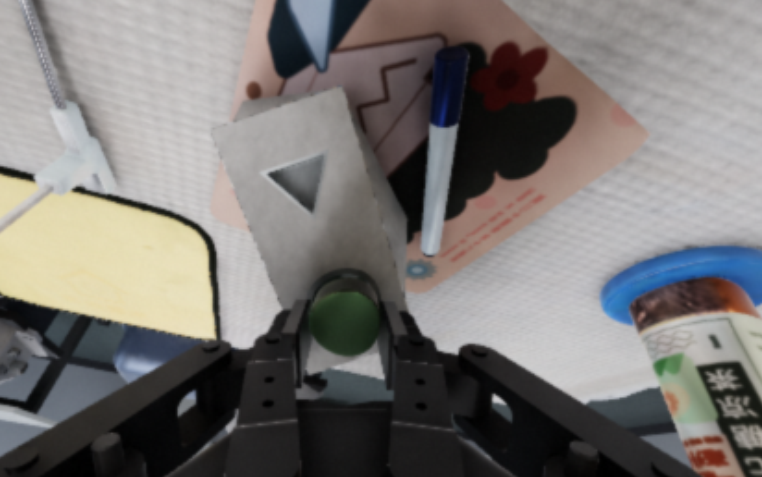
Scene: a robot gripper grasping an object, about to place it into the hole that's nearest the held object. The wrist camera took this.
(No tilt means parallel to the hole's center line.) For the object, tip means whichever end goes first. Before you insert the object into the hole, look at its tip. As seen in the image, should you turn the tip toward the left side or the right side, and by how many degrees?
The left side, 6 degrees
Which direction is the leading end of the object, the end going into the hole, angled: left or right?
right
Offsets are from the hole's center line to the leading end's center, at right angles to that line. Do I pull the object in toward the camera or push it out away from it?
Push it out away from the camera, 1.6 mm.
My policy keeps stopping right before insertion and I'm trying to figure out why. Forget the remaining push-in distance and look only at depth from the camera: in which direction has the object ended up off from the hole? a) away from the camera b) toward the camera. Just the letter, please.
b
